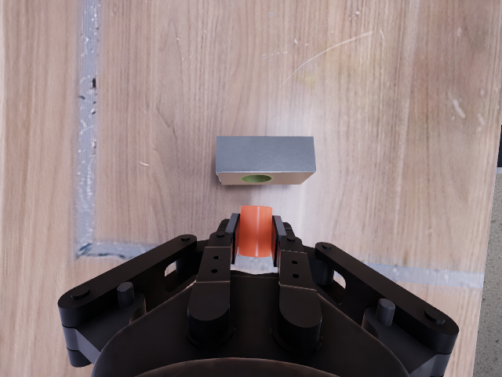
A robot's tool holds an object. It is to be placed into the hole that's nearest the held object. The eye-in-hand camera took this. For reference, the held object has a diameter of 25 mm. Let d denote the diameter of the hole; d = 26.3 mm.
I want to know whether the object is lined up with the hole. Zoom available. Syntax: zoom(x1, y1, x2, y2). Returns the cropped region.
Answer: zoom(180, 130, 330, 280)
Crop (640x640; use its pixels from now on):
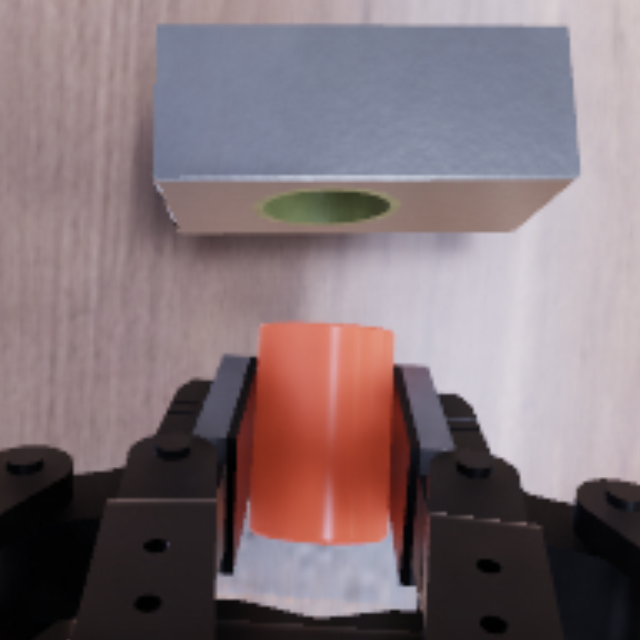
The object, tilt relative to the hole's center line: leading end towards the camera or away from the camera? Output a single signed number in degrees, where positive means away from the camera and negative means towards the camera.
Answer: -1
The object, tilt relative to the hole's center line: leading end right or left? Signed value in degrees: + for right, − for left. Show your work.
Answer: Leading end at x=327, y=329
30 mm back along its center line: x=319, y=499
If it were straight, that would be at x=330, y=500
The difference has a component of 10.9 px left
At about 5.64 px/mm, that's 10.9 / 5.64 = 1.9 mm
Its rear end leans asin(1.9 / 30) = 4° that way, so its leading end points right
Answer: +4
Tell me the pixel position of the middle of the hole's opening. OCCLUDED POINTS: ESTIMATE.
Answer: x=326, y=208
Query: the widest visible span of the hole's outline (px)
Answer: 128 px
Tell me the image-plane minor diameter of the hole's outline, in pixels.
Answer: 33 px
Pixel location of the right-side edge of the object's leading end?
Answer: x=395, y=332
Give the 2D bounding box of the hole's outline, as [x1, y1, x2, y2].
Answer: [262, 190, 390, 223]
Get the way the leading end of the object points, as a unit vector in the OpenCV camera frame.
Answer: [0.05, -0.98, 0.18]
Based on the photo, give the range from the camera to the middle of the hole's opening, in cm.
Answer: 17.7 cm
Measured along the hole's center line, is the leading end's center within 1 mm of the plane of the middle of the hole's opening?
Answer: No
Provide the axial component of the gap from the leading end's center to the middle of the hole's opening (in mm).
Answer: 26.5 mm
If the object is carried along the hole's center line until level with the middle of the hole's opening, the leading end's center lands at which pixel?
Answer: x=324, y=189
